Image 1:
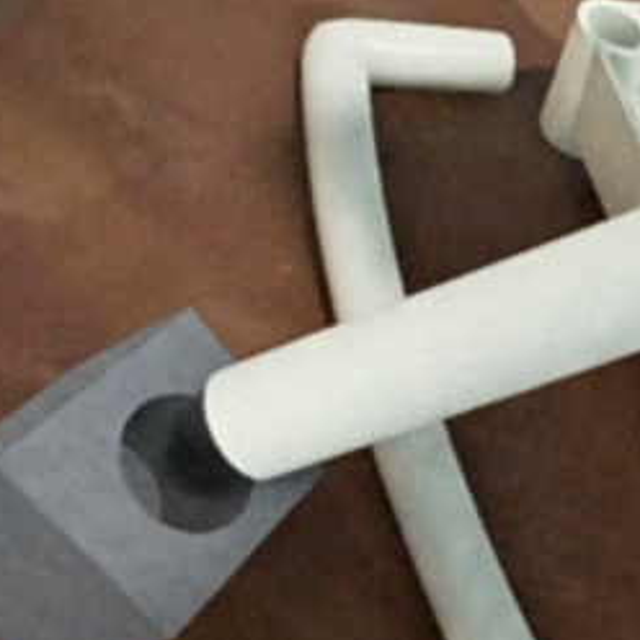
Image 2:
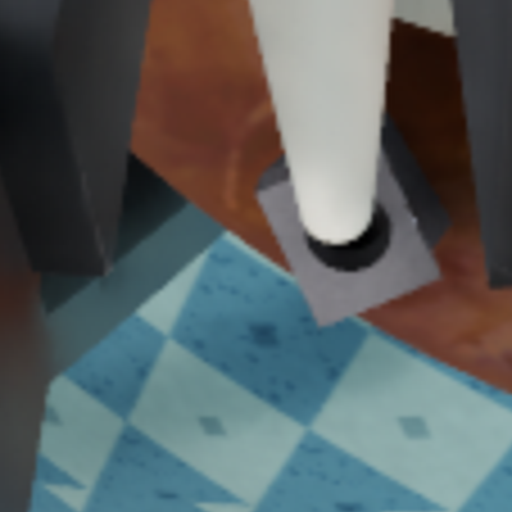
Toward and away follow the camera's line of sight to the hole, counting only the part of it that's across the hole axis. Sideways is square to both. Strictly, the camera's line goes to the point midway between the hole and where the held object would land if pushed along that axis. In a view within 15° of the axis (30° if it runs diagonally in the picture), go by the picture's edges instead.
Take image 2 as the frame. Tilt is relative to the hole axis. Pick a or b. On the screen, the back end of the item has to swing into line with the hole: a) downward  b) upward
a
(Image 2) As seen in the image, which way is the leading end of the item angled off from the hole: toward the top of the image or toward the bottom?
bottom
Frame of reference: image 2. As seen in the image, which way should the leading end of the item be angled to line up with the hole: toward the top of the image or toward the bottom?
top
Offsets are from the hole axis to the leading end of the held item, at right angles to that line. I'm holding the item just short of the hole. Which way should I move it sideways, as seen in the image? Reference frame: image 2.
Right.
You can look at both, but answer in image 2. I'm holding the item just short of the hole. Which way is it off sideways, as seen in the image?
Left.
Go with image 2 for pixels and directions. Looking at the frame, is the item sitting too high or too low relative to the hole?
Too high
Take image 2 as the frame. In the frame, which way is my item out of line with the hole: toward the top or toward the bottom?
top
